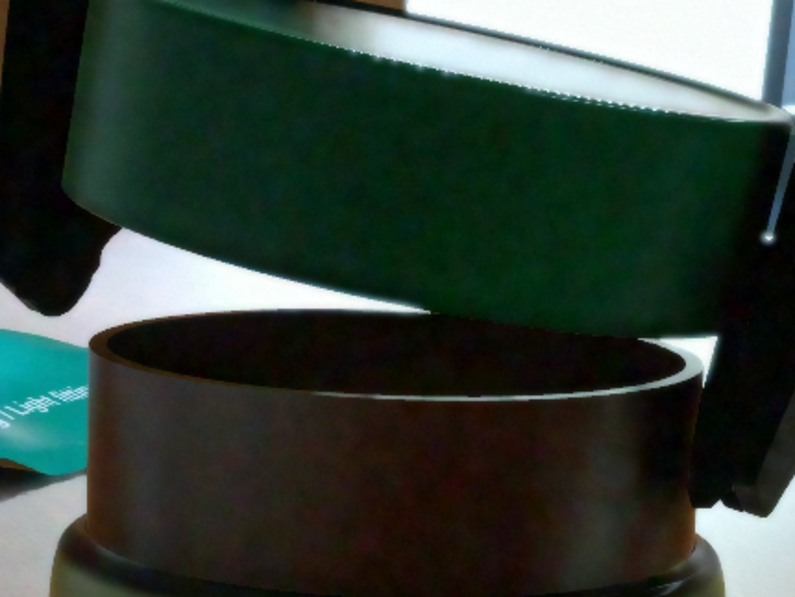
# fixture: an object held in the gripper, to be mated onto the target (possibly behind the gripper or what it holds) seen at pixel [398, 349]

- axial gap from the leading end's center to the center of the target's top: 9.6 mm
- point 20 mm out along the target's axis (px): [404, 140]
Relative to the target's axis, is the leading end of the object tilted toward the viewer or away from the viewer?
away
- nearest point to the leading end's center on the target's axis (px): [401, 249]
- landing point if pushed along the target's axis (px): [403, 347]
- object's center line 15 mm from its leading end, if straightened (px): [412, 90]
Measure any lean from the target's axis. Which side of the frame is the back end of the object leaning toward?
Right
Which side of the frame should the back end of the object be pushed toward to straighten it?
Left
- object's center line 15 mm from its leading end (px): [437, 94]
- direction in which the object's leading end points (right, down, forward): [-0.21, 0.95, 0.24]
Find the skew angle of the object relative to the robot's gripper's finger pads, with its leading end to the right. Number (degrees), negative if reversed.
0
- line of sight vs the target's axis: 82 deg
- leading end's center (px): [407, 248]
